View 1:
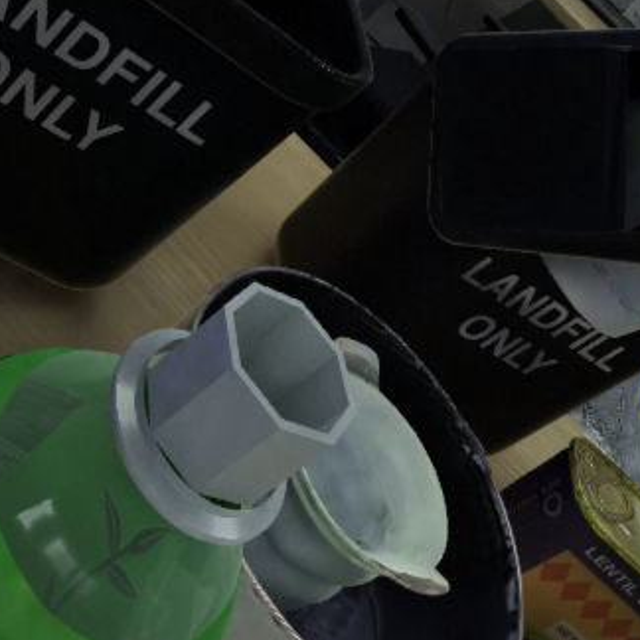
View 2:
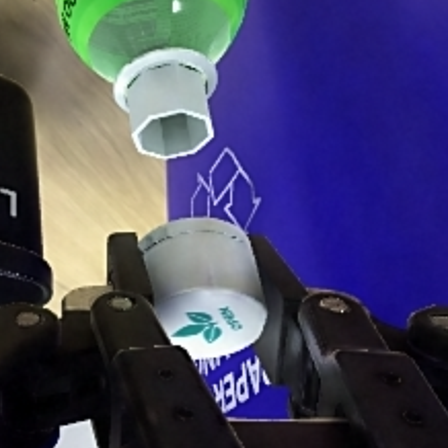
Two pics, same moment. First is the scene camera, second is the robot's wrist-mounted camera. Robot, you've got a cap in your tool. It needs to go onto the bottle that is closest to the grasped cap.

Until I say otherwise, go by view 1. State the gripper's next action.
Swing the cap's back end 13 degrees toward the top of the picture, pivoting on its leading end. Move the cap 6 mm toward the top of the picture. Then push it straight on.
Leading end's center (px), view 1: (560, 213)
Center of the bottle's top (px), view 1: (291, 359)
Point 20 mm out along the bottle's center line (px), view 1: (395, 277)
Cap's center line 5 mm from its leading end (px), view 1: (599, 197)
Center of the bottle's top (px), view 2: (172, 135)
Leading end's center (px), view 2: (190, 255)
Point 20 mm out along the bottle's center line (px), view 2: (181, 193)
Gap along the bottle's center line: 42 mm
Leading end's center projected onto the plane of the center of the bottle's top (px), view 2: (169, 123)
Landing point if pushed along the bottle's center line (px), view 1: (319, 394)
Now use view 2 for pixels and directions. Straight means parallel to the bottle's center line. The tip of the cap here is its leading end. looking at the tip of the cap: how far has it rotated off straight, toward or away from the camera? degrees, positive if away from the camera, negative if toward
+13°
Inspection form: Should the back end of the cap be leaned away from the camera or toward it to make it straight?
The back end should be leaned 13° away from the camera.
